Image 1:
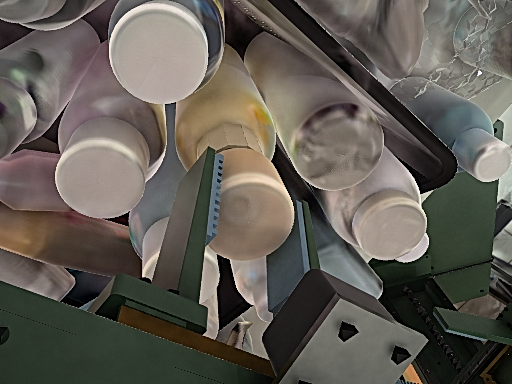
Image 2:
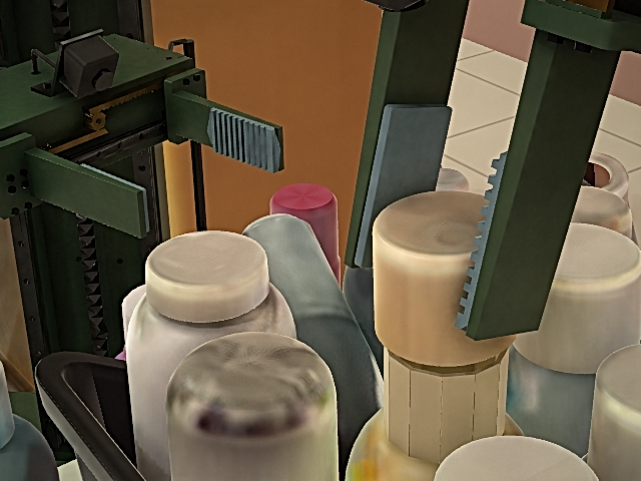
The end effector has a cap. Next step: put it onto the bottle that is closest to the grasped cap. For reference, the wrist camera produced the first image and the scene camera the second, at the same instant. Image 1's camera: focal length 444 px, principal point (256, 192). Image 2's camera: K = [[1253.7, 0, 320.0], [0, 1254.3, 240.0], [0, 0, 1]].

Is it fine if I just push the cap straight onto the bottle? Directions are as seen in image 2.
No. Tilt the cap's rear end 3° right, pivoting on its leading end. Move the cap 3.3 mm toward the camera. Then guide it straight on.
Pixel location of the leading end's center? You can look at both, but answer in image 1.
(237, 188)
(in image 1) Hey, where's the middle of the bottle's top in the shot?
(234, 178)
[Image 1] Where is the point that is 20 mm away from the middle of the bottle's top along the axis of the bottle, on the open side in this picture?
(239, 199)
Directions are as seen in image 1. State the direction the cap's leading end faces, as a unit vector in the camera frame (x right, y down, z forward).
[-0.18, -0.43, 0.88]
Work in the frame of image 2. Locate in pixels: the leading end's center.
(446, 325)
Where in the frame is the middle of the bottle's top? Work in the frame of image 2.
(446, 341)
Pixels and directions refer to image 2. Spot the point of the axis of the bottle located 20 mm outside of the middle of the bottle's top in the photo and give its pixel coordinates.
(448, 278)
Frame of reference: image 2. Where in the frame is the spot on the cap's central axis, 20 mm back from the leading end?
(445, 262)
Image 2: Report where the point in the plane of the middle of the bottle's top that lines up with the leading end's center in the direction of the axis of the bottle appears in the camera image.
(446, 335)
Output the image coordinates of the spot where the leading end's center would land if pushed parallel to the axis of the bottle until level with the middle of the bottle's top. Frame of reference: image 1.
(236, 184)
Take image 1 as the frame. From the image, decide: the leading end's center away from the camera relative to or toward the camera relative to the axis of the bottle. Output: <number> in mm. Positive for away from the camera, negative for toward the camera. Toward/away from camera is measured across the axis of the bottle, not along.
3.3
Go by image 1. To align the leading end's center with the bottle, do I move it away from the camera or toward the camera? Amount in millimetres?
3.3 mm toward
